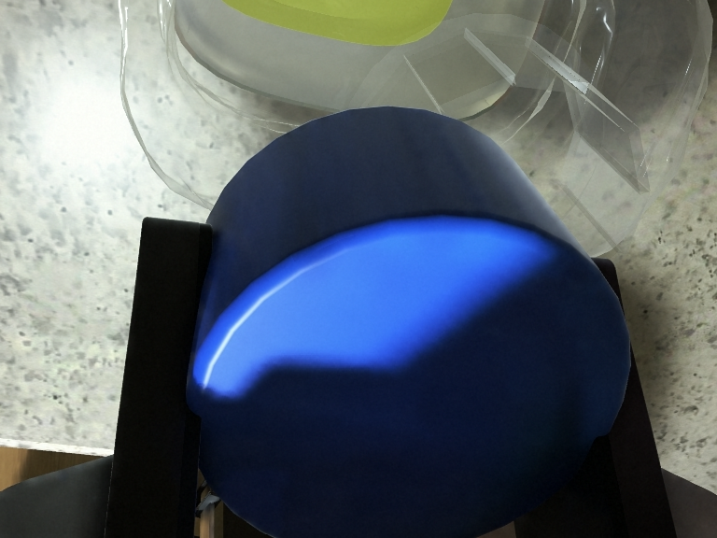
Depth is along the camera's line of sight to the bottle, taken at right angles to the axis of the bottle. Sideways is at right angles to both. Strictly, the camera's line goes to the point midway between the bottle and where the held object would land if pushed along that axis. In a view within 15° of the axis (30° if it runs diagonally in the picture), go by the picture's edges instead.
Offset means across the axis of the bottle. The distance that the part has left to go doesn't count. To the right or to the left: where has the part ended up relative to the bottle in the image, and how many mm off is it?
To the left, 19 mm

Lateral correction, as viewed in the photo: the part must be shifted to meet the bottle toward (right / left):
Right

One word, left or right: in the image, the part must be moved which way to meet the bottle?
right
